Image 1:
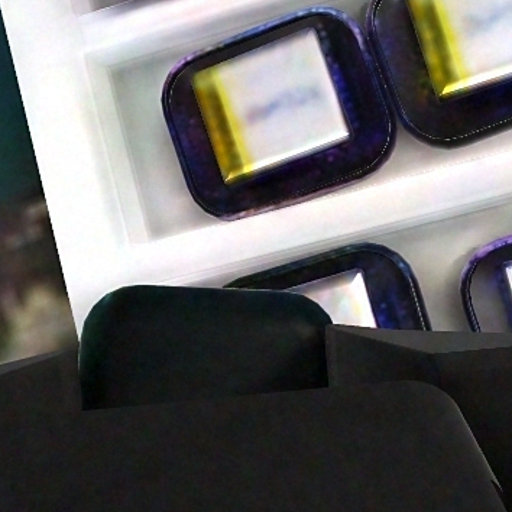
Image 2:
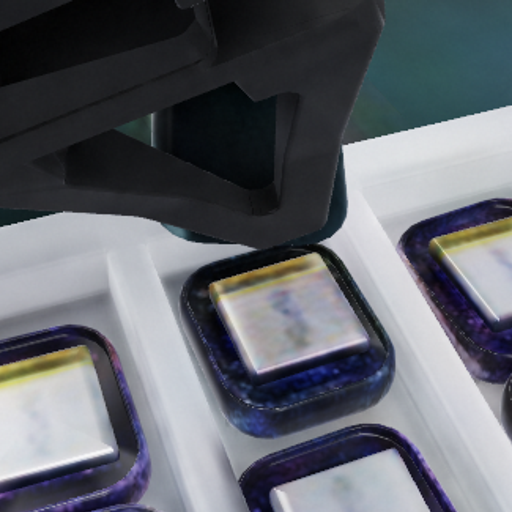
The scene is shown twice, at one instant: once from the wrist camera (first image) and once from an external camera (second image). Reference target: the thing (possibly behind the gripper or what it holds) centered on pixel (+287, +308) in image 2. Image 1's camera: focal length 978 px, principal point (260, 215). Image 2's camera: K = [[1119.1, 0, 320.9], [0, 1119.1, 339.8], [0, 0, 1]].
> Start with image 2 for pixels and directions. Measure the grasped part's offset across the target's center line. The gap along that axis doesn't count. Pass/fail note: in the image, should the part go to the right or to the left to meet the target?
To the right
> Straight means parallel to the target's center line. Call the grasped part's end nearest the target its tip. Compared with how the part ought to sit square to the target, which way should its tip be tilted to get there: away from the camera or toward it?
Toward it
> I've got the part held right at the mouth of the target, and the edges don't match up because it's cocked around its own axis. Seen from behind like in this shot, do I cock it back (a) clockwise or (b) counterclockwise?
b
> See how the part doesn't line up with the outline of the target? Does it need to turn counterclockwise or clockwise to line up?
counterclockwise
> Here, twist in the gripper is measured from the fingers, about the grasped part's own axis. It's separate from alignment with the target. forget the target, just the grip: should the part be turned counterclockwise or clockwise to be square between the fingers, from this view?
counterclockwise
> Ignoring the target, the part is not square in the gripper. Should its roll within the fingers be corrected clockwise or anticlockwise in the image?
Anticlockwise
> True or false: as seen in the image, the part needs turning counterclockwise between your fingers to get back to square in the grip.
True
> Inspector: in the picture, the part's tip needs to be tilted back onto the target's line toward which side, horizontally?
Right
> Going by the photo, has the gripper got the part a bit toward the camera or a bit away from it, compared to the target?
A bit away from the camera, 13.5 mm.
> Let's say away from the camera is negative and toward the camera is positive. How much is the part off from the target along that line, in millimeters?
-13.5 mm
